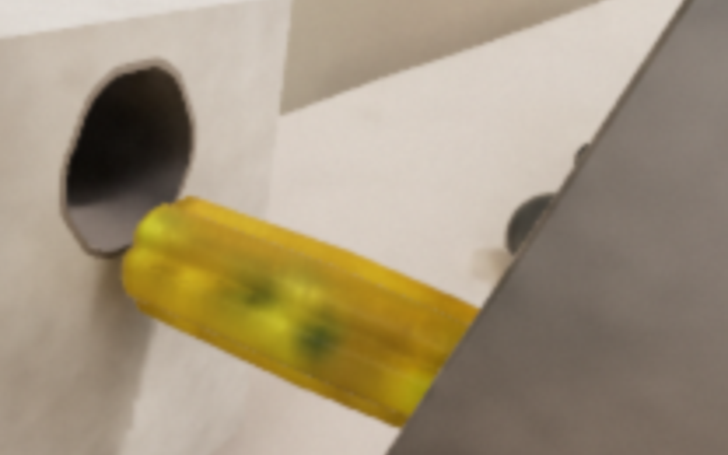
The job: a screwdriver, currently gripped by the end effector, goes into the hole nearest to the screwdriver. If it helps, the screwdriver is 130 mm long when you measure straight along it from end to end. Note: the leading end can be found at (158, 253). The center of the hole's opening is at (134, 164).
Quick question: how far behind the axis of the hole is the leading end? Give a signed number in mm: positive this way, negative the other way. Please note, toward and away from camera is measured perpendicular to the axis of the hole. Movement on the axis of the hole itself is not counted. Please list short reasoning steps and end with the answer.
Leading end at (158, 253), hole at (134, 164)
Gap along the axis ≈ 2.5 mm
Pushed straight in, it lands at (137, 245)
Its miss has a component of 30.2 px away from the viewer
Scale that way ≈ 6.09 px/mm
Offset = 30.2 / 6.09 = 5.0 mm
Answer: 5.0

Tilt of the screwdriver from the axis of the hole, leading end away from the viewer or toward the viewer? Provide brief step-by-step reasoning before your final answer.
If it were straight, the screwdriver would be seen about 58° from end-on
It's seen about 50° from end-on
Its tail end leans 58 - 50 = 8° toward the viewer, so its leading end points away from the viewer
Answer: away
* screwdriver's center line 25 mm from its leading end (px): (374, 345)
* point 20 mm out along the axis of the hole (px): (323, 230)
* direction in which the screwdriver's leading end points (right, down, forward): [-0.82, -0.34, 0.47]
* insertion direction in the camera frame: [-0.88, -0.33, 0.35]
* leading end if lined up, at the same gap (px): (156, 172)
